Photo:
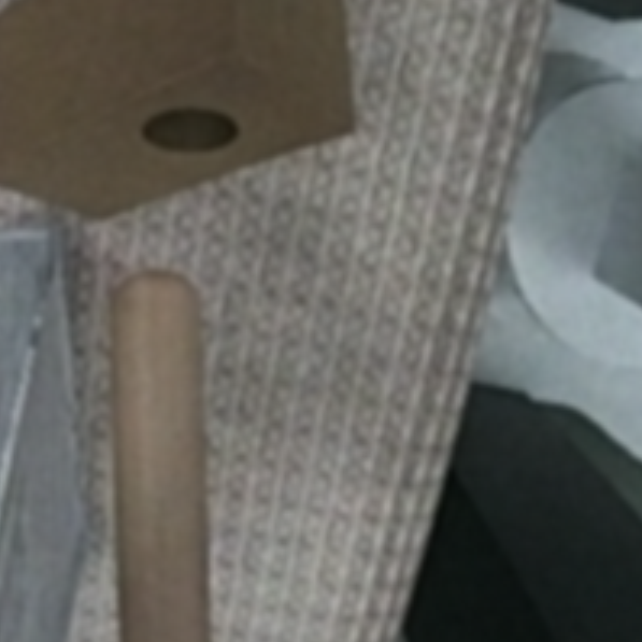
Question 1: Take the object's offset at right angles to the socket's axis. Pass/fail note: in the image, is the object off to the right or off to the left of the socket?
Off to the left

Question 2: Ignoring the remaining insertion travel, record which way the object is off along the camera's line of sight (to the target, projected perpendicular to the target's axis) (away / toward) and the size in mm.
Away, 4.4 mm

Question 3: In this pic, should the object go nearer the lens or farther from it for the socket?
Nearer

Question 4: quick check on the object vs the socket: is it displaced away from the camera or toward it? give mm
away from the camera, 4.4 mm

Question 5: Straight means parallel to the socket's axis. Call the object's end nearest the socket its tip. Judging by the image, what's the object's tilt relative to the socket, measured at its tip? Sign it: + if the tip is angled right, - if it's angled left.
-2°
